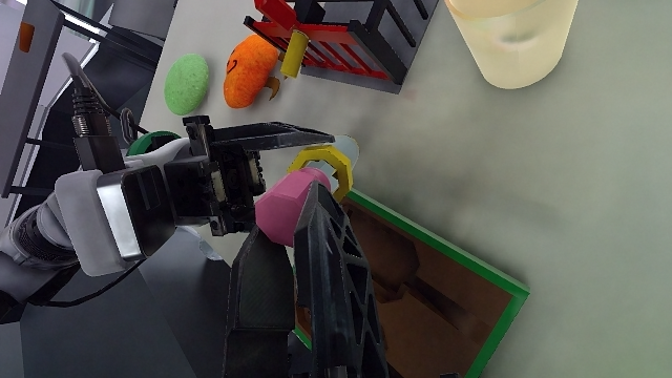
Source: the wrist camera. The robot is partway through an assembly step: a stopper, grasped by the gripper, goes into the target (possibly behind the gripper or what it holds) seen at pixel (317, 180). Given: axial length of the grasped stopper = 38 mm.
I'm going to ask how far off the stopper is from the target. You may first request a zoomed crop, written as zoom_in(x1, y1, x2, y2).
zoom_in(240, 120, 350, 230)
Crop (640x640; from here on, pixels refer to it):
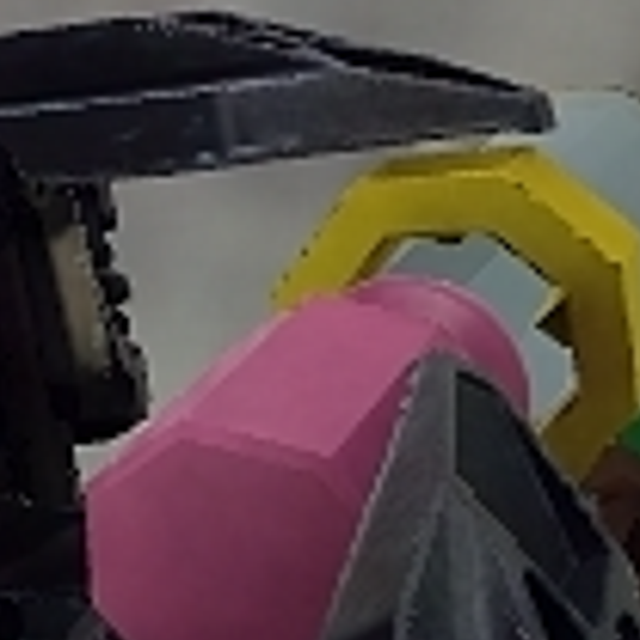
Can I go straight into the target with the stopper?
No. Swing the stopper's back end 6° right and 9° up in the image, pivoting on its leading end. Shift the stopper 0.7 mm down in the image. Then slide it straight in.
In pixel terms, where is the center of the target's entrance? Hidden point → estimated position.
[453, 354]
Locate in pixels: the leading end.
[431, 368]
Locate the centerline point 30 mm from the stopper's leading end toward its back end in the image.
[293, 540]
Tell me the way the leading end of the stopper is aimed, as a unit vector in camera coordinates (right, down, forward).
[0.29, -0.46, 0.84]
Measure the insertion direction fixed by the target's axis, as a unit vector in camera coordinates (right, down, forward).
[0.19, -0.32, 0.93]
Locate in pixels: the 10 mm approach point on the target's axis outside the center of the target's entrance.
[426, 386]
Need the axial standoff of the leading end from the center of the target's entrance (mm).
7.1 mm
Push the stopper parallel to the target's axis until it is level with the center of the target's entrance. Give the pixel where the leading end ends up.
[450, 346]
